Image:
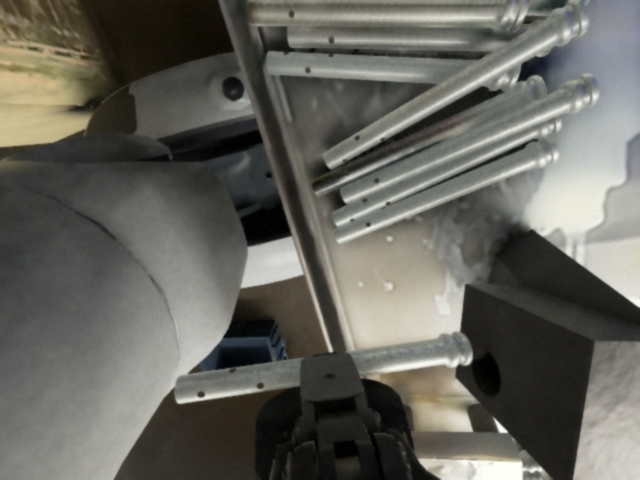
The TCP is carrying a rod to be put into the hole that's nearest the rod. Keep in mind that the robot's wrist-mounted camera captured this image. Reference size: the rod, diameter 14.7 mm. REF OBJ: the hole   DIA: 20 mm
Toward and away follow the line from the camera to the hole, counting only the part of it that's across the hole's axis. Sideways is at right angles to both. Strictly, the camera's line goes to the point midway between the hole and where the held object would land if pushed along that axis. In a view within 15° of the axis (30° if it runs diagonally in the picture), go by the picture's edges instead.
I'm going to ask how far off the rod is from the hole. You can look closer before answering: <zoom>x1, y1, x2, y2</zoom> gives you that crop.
<zoom>330, 250, 560, 480</zoom>
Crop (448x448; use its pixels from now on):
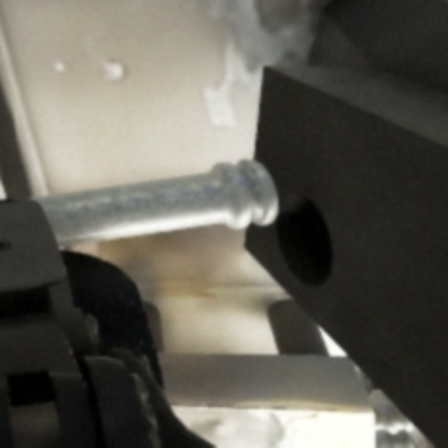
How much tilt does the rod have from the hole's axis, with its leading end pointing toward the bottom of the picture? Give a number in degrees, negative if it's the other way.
-8
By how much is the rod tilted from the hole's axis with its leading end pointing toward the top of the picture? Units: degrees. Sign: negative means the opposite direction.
8
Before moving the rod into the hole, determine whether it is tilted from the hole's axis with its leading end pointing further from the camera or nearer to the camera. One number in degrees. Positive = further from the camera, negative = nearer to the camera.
-5
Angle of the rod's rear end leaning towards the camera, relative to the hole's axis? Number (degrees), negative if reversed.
-5
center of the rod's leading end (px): (261, 190)
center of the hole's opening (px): (302, 238)
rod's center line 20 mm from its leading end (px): (179, 202)
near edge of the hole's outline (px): (331, 240)
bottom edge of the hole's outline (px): (311, 287)
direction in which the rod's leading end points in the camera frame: [0.99, -0.12, 0.07]
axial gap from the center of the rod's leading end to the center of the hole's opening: 9.1 mm
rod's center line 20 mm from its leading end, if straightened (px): (180, 189)
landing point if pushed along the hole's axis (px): (298, 190)
